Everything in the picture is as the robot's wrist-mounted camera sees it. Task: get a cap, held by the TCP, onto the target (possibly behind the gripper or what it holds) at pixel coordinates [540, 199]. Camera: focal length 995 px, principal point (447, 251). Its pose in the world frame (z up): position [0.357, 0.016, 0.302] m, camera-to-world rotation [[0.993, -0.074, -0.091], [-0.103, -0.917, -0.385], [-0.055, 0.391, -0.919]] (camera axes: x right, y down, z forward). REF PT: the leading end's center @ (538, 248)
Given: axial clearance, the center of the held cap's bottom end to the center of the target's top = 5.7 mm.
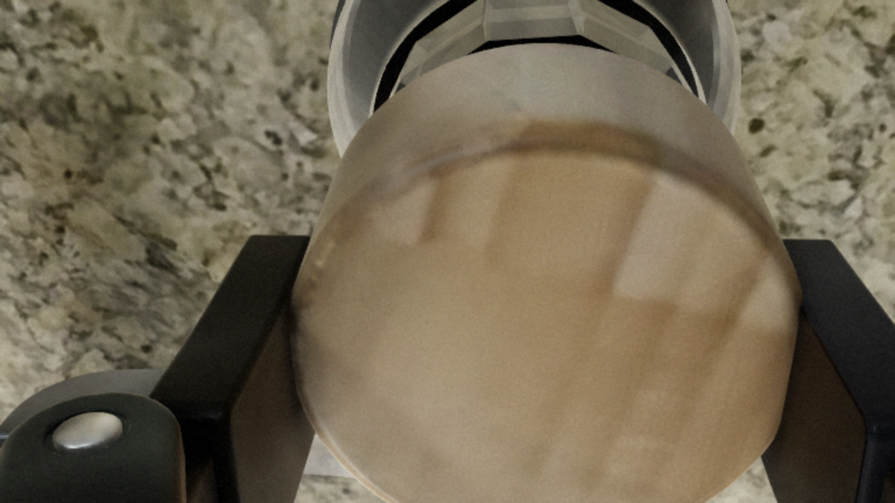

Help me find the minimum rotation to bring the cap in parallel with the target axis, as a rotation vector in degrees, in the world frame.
[-8, 1, 0]
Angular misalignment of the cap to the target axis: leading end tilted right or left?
Right
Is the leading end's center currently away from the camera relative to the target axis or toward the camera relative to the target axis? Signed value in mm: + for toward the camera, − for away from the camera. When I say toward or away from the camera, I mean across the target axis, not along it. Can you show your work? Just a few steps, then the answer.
Leading end at (538, 248), target at (540, 199)
Gap along the axis ≈ 5.7 mm
Pushed straight on, it lands at (537, 230)
Its miss has a component of 30.3 px away from the camera
Scale that way ≈ 7.84 px/mm
Offset = 30.3 / 7.84 = 3.9 mm
So: -3.9
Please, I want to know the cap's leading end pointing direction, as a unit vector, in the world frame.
[0.03, 0.14, -0.99]
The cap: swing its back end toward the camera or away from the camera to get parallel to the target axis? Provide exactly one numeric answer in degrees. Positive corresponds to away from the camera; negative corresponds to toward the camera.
-8
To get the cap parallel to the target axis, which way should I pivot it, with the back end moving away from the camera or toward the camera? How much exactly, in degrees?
Toward, 8°
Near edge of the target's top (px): (525, 15)
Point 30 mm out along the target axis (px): (551, 312)
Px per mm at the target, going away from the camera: 7.9
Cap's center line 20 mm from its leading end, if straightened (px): (544, 329)
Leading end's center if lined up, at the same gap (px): (542, 216)
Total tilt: 8°
